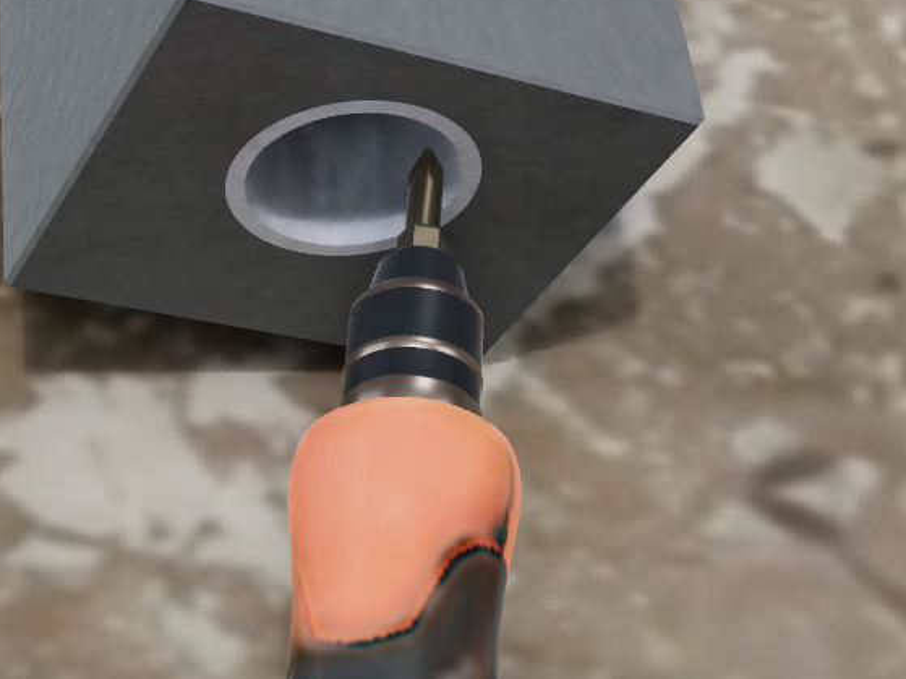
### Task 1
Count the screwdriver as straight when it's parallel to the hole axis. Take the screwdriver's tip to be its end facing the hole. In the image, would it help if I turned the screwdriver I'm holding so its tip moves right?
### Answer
No
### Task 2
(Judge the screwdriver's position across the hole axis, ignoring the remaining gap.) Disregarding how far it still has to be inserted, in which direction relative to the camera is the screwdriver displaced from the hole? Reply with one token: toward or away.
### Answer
toward
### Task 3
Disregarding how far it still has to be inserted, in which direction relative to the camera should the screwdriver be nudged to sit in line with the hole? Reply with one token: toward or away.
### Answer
away
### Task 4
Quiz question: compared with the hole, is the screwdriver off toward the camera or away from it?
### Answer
Toward it
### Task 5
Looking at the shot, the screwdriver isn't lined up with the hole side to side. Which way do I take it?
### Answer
Left
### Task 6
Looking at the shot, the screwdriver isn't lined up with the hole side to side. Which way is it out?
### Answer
Right
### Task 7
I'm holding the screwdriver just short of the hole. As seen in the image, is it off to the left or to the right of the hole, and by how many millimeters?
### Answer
To the right, 6.8 mm
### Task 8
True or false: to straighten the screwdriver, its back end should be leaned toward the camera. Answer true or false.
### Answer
false
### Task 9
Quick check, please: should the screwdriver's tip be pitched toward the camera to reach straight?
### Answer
Yes
